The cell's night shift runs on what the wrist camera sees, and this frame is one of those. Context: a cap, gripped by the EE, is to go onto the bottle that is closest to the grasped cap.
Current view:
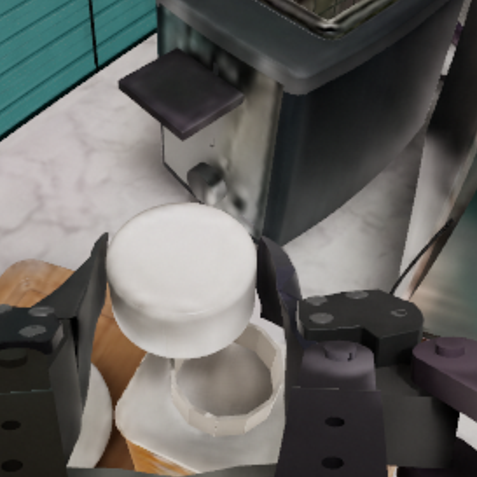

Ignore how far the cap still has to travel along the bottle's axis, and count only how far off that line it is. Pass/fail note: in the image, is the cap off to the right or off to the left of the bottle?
Off to the left

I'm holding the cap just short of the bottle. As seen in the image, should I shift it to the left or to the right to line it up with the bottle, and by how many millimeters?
To the right, 15 mm

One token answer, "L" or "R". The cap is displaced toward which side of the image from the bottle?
L

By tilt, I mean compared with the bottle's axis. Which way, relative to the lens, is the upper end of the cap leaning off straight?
Away from the lens

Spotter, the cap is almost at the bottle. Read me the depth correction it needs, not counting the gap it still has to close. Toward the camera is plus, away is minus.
+11 mm
